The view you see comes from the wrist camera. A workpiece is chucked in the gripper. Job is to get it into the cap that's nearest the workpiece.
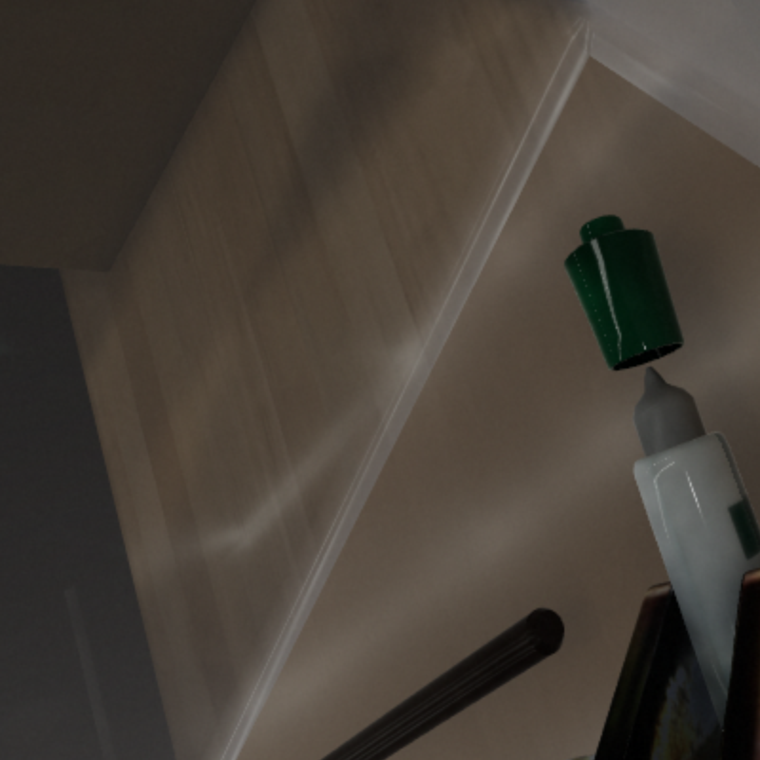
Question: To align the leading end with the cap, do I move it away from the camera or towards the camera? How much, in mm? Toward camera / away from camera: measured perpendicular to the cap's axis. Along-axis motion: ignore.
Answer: Can't tell exactly from this view: somewhere between 5.0 mm towards and 5.0 mm away. A closer look or another angle would help.
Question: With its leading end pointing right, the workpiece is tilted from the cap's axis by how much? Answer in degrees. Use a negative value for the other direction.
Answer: 0
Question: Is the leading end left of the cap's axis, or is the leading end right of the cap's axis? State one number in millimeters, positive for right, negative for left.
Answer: -0.4
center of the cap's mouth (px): (647, 357)
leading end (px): (648, 367)
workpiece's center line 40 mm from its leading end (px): (726, 583)
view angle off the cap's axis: 81 deg
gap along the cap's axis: 2.1 mm
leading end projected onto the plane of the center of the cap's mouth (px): (644, 356)
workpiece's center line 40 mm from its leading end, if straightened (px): (725, 582)
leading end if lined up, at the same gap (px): (651, 367)
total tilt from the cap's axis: 1 deg
